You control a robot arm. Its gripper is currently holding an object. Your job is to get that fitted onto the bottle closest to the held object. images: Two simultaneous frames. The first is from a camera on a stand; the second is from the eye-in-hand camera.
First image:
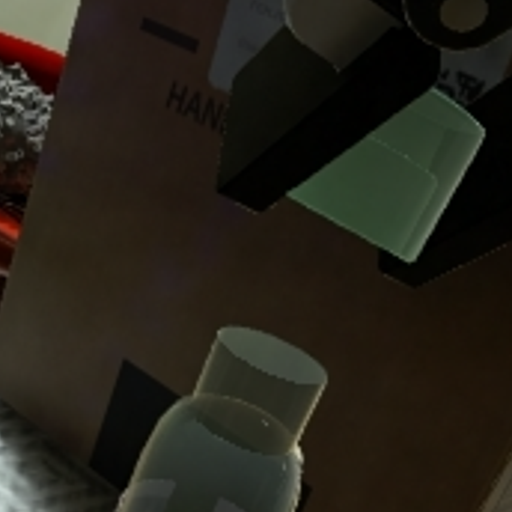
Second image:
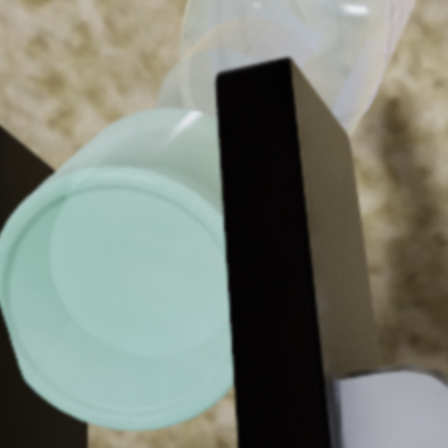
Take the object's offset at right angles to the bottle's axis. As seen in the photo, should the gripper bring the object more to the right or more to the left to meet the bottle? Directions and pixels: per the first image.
It should bring it more to the left.
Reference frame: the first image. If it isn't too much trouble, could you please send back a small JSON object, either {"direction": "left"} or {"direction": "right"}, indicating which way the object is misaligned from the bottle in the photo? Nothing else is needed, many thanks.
{"direction": "right"}
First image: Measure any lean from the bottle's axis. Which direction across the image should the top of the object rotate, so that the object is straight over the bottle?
Left
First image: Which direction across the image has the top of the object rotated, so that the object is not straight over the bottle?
Right
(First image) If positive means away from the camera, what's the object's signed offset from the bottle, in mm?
-1.1 mm
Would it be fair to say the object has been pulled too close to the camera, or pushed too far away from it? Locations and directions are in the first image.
pulled
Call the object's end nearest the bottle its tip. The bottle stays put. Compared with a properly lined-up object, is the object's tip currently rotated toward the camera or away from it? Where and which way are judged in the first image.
The tip is rotated 8° toward the camera.
